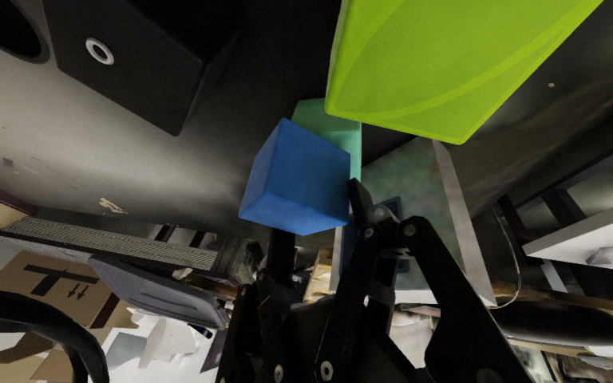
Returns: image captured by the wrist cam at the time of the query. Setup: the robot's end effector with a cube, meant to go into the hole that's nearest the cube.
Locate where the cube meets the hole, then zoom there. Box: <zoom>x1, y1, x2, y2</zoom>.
<zoom>200, 110, 470, 380</zoom>
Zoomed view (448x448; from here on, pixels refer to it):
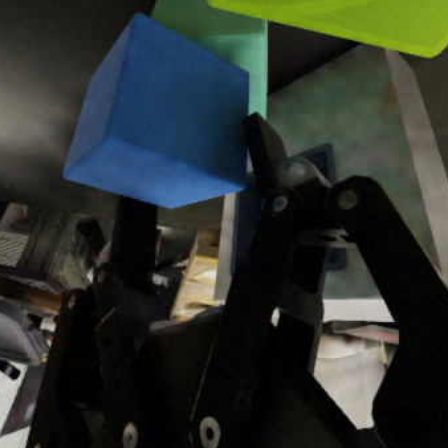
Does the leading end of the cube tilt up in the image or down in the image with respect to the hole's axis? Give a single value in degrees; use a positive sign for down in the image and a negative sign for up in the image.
-9
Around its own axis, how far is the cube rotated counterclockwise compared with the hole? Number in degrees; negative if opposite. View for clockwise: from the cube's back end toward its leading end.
-6
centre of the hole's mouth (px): [279, 211]
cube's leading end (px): [208, 145]
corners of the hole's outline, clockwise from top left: [240, 179], [328, 148], [338, 261], [232, 271]
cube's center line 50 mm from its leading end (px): [112, 107]
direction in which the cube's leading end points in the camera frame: [0.85, 0.33, 0.41]
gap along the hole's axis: 59.8 mm
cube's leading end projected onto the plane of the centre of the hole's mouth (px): [288, 194]
